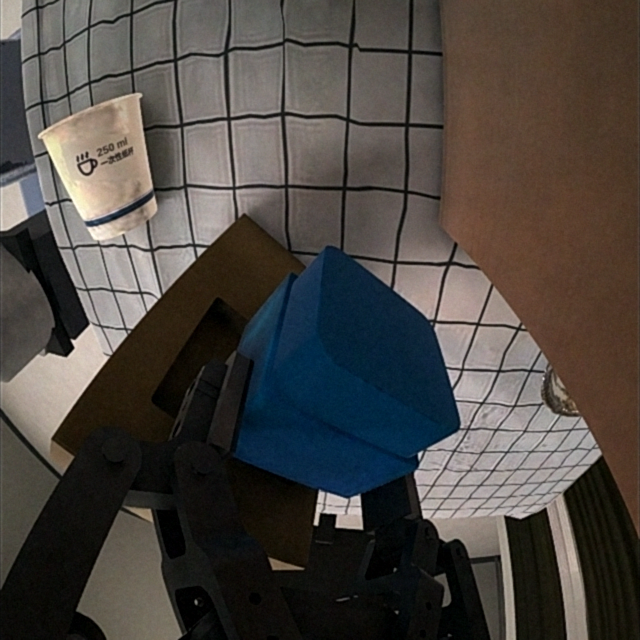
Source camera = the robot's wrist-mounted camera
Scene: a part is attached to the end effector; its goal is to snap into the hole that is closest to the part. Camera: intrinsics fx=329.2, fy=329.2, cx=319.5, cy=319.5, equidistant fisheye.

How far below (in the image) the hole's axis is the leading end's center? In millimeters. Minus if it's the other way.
18.5
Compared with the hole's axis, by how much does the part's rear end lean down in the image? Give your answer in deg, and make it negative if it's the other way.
-5
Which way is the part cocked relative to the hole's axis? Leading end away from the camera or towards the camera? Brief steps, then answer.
If it were straight, the part would be seen about 47° from end-on
It's seen about 45° from end-on
Its rear end leans 47 - 45 = 2° towards the camera, so its leading end points away from the camera
Answer: Away
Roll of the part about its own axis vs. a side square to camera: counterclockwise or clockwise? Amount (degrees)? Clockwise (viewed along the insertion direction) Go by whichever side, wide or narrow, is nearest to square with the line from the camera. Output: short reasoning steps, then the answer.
Across its leading end, its midline runs from (227, 375) to (350, 436)
Square to the camera, that would run from (249, 350) to (340, 467)
So it's rolled about 35° counterclockwise
Answer: Counterclockwise, 35°
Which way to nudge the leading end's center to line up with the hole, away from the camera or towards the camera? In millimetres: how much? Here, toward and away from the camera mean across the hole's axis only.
Towards, 3.2 mm
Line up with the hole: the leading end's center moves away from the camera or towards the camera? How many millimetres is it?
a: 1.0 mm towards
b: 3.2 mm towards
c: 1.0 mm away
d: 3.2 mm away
b
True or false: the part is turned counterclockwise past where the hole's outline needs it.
True
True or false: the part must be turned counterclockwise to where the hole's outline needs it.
False
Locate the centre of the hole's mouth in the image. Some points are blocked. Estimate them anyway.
(251, 386)
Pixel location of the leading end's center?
(293, 409)
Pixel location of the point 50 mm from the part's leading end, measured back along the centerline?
(378, 343)
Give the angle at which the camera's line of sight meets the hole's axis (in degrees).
43°
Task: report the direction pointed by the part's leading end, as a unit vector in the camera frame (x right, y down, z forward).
[-0.61, 0.60, 0.51]
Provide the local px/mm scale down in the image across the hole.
2.3
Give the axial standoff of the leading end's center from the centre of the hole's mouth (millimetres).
10.3 mm
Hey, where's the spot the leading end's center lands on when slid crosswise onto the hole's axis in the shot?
(264, 376)
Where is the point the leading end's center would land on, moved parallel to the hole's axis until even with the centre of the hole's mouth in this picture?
(279, 418)
